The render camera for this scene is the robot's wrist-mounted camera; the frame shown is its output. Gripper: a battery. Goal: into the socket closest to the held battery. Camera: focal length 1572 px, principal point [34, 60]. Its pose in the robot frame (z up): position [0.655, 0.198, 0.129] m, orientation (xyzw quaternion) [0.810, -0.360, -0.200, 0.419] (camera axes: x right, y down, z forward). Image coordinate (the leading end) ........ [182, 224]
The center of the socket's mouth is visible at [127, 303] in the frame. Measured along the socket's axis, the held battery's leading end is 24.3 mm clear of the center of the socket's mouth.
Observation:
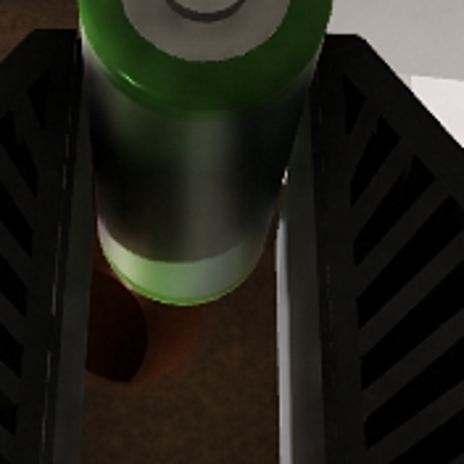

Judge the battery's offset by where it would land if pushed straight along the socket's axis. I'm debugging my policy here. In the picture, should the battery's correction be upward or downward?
Downward
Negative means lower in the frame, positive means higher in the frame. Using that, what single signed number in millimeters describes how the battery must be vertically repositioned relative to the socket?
-3.6 mm
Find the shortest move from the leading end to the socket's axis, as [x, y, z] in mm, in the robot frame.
[-1.1, -0.5, 3.5]
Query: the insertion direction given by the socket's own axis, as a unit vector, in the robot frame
[-0.78, -0.53, -0.32]
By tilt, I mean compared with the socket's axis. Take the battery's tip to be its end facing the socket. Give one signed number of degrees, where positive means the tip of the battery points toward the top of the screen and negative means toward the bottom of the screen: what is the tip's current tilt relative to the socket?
-6.0
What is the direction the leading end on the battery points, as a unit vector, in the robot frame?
[-0.69, -0.69, -0.23]
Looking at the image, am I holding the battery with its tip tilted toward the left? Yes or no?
No
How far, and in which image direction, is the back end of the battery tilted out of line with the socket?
10.0° to the left
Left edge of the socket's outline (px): [50, 302]
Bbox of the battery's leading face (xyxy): [98, 145, 265, 307]
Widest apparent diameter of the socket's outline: 158 px
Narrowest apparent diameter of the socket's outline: 151 px
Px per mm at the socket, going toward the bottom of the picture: 10.3
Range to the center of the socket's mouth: 15.5 cm
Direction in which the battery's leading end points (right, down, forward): [0.06, 0.37, 0.93]
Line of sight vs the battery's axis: 15.6 degrees
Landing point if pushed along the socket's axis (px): [131, 266]
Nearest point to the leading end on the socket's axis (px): [177, 268]
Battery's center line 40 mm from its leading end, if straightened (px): [320, 111]
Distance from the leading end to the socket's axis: 3.7 mm
